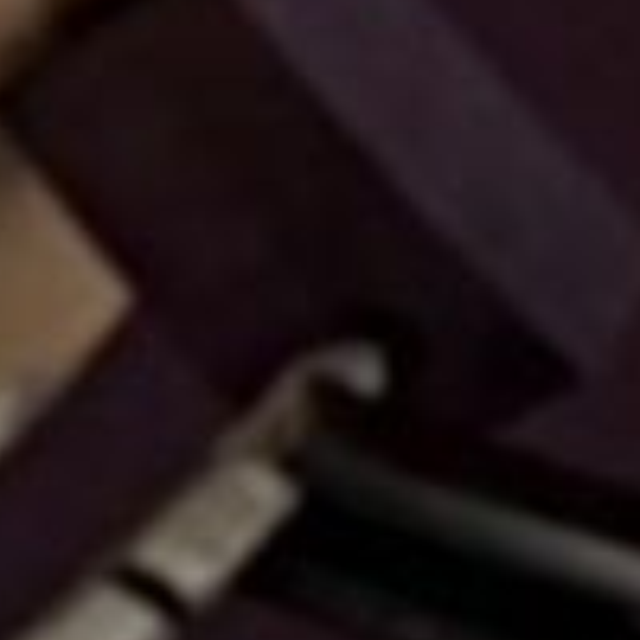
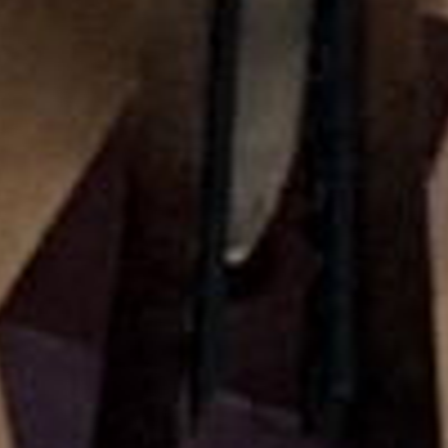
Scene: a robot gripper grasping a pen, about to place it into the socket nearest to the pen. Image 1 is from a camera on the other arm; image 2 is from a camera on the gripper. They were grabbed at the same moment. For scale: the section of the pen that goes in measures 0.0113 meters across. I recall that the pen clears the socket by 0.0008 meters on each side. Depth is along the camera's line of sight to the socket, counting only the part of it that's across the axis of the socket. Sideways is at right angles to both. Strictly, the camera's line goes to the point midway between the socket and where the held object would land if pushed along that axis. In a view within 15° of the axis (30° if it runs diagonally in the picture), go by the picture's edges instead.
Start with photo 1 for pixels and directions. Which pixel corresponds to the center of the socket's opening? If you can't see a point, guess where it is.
(375, 347)

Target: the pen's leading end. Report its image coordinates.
(368, 349)

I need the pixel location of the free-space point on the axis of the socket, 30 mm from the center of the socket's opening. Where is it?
(301, 415)

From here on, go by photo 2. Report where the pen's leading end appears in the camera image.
(233, 251)

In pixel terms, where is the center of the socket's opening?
(233, 263)

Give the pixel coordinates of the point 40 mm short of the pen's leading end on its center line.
(263, 44)

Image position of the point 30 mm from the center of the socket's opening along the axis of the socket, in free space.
(234, 106)

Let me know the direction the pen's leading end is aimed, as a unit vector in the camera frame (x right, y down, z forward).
[-0.06, 0.72, 0.69]

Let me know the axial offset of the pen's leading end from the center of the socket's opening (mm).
1.9 mm

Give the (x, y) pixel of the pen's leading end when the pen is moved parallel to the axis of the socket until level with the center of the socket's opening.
(233, 260)

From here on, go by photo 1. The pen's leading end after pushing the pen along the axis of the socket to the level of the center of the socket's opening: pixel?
(373, 345)

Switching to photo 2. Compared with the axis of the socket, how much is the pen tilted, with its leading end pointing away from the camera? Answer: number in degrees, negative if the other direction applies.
+3.2

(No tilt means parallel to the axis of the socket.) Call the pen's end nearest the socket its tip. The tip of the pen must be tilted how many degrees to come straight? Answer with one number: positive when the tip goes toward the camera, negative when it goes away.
+3.2°

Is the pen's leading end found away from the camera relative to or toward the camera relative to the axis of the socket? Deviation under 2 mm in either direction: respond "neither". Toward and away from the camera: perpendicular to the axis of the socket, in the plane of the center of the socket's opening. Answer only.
neither
